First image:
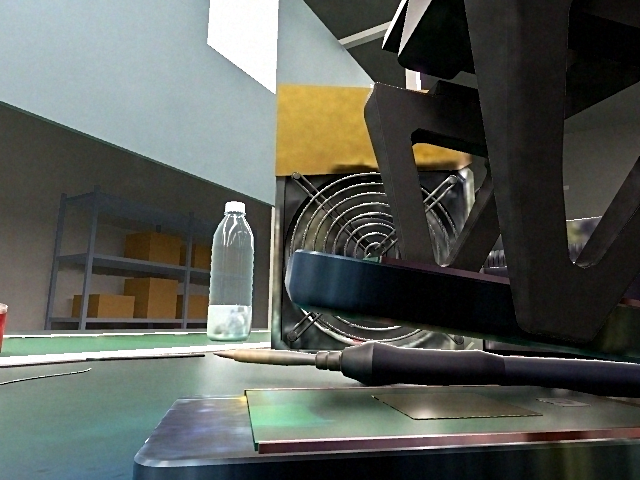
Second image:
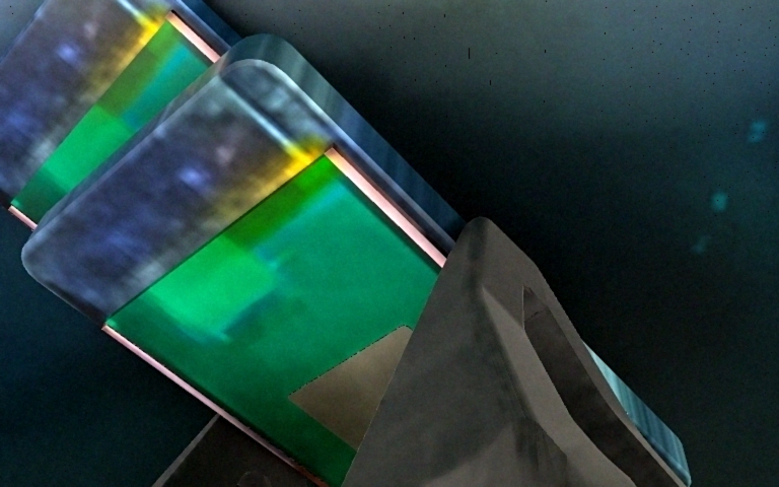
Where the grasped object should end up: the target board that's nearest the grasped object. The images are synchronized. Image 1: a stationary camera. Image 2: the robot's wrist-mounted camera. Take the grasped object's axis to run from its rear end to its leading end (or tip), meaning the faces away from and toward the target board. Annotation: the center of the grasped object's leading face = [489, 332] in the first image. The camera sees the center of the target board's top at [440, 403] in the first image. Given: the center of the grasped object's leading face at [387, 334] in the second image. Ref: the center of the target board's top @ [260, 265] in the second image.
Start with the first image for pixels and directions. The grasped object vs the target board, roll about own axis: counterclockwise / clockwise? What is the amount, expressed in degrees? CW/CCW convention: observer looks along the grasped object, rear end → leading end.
5 deg clockwise
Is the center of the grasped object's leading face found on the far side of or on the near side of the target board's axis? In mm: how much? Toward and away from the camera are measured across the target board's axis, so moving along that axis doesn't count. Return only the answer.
22.8 mm to the far side
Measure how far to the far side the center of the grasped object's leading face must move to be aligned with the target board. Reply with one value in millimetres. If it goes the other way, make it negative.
-22.8
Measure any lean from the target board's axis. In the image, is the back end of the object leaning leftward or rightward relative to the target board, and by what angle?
Rightward, 10°
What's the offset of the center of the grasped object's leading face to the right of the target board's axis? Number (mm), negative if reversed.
12.0
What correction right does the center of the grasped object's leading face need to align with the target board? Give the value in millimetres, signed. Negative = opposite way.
-12.0
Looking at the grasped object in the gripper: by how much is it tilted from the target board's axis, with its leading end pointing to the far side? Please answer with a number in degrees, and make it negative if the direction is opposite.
3
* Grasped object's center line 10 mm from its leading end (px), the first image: [494, 295]
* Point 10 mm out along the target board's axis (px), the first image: [439, 356]
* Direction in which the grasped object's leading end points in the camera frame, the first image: [-0.16, 0.98, -0.08]
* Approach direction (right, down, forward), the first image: [-0.01, 0.98, -0.18]
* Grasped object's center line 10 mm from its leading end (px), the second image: [383, 375]
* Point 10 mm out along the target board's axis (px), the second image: [249, 291]
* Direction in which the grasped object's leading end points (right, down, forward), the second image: [0.06, -0.61, 0.79]
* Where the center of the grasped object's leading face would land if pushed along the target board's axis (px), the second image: [392, 292]
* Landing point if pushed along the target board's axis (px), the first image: [492, 391]
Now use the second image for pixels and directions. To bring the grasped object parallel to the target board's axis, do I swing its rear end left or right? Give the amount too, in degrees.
3 deg left
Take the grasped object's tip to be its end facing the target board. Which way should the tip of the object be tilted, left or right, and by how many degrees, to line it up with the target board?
Right, 3 degrees
